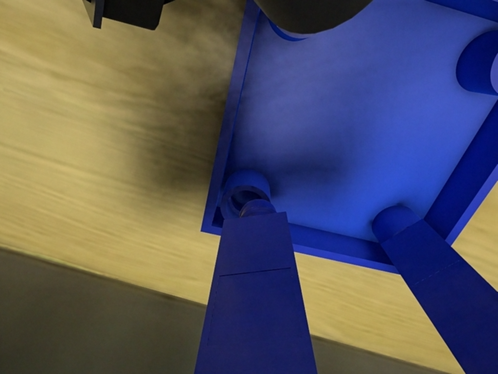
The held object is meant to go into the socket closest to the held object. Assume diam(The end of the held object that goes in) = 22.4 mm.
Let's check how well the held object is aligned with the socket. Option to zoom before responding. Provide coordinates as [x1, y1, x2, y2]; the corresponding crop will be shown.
[170, 140, 380, 350]
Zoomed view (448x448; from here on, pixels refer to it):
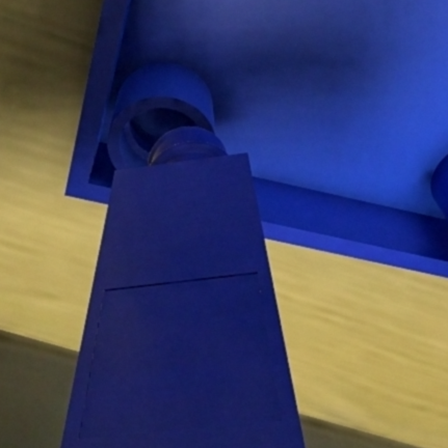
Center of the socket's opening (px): (161, 145)
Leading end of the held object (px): (189, 157)
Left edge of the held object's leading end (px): (151, 156)
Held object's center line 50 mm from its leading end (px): (191, 295)
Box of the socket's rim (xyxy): [119, 107, 203, 181]
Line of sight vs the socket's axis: 30 degrees
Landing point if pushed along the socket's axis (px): (189, 136)
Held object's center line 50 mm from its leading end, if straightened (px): (190, 294)
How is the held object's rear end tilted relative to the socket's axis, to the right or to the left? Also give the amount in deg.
0 degrees
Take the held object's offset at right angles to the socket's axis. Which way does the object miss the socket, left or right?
right
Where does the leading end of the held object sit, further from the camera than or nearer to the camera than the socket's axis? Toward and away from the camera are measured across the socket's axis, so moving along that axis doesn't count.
Nearer
